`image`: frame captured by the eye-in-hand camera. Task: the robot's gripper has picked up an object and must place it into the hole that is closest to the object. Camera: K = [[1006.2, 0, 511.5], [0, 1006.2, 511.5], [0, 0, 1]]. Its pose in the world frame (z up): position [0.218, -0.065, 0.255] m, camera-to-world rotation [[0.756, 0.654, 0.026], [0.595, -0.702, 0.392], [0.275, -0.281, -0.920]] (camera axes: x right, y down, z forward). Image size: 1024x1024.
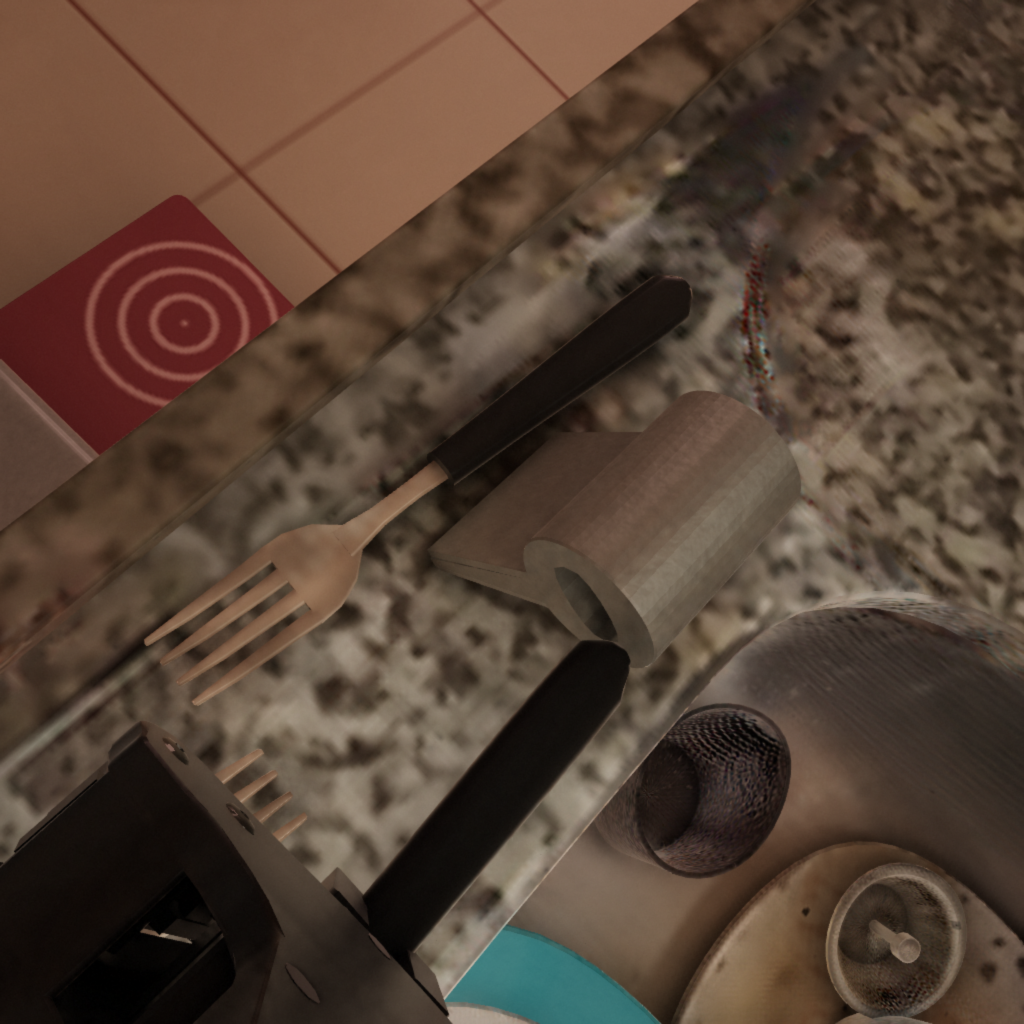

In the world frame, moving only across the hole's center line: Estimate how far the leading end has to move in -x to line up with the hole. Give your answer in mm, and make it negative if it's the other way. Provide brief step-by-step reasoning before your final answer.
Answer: Move right ≈ -11.1 mm, along [0.98, -0.11, 0.14]
Move away from the camera ≈ 2.8 mm, along [0.14, -0.01, -0.99]
x: -11.1 × 0.98 + 2.8 × 0.14 = -10.5 mm
=> +10.5
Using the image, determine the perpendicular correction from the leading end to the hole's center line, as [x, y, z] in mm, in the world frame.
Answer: [-10.6, 1.2, -4.3]
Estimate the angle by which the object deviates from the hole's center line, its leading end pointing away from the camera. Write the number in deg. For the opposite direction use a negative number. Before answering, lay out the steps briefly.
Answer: If it were straight, the object would be seen about 69° from end-on
It's seen about 54° from end-on
Its back end leans 69 - 54 = 15° toward the camera, so its leading end points away from the camera
=> +15
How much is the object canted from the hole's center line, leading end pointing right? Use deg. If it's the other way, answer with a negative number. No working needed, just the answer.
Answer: -2
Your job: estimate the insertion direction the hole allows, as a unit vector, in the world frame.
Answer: [0.11, 0.99, 0.00]
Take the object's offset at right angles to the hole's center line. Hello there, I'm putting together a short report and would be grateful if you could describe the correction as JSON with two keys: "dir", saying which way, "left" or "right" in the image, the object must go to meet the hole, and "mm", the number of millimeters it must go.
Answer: {"dir": "left", "mm": 11.1}
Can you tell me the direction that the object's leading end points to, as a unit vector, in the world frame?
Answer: [0.11, 0.96, -0.26]
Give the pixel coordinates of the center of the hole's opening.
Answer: (586, 605)
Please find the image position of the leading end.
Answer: (613, 655)
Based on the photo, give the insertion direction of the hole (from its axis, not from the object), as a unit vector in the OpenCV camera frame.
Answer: [0.67, -0.63, 0.39]
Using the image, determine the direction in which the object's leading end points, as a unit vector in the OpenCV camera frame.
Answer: [0.58, -0.53, 0.62]
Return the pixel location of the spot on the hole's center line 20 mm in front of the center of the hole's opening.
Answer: (523, 670)
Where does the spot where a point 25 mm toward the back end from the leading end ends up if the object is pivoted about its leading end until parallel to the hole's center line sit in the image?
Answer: (532, 742)
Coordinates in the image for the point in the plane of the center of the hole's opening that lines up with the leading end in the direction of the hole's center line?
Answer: (628, 638)
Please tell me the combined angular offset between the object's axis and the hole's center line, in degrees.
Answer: 15
